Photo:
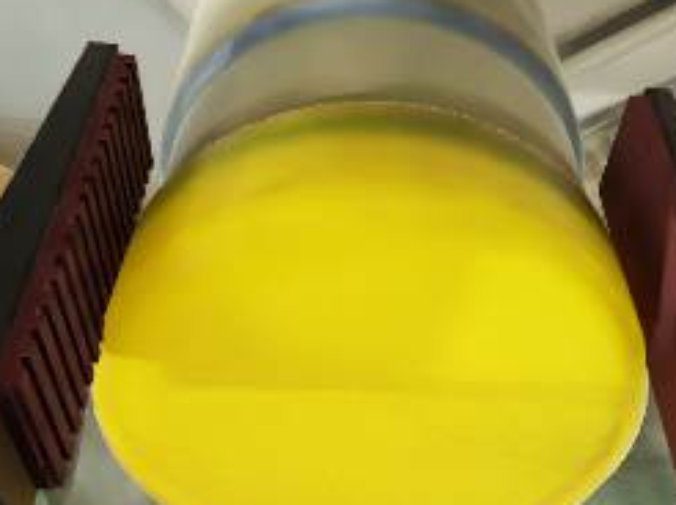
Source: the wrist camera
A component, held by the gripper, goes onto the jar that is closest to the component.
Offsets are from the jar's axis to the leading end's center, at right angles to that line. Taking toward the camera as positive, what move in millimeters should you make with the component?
1.2 mm
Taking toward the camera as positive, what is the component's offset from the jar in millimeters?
-1.2 mm
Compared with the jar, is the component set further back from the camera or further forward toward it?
Further back
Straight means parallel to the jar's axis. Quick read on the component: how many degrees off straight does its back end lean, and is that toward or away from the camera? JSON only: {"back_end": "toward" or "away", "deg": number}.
{"back_end": "toward", "deg": 3}
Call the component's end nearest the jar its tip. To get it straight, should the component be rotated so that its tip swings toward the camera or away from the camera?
Toward the camera
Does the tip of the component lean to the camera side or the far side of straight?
It leans to the far side, by 3°.
